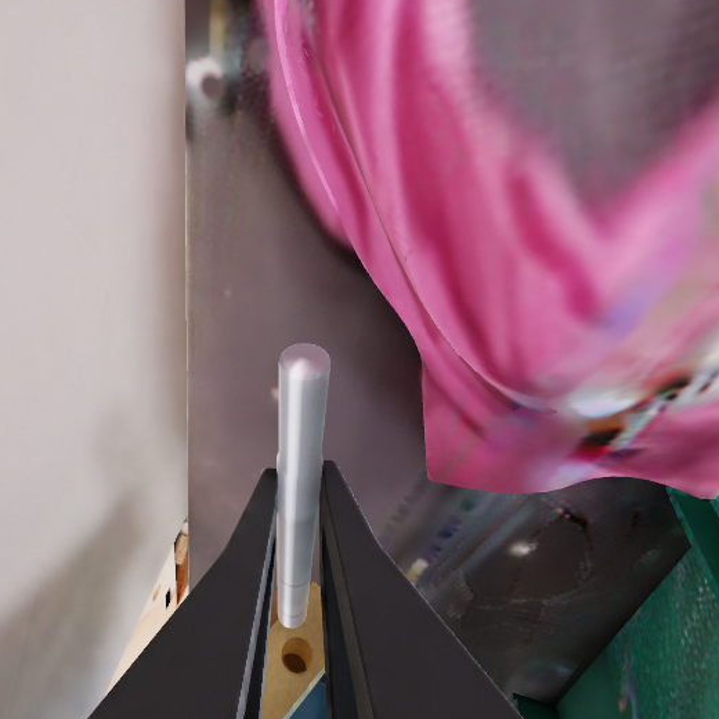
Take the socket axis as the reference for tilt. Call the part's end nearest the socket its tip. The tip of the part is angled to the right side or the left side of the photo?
It is angled to the right side.
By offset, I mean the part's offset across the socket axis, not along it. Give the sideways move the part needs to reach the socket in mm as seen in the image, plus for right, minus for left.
+6.4 mm
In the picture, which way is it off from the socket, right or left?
left
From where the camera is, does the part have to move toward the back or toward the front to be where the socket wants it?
front
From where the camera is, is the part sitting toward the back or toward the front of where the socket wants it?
back
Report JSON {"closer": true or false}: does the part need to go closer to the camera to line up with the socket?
{"closer": true}
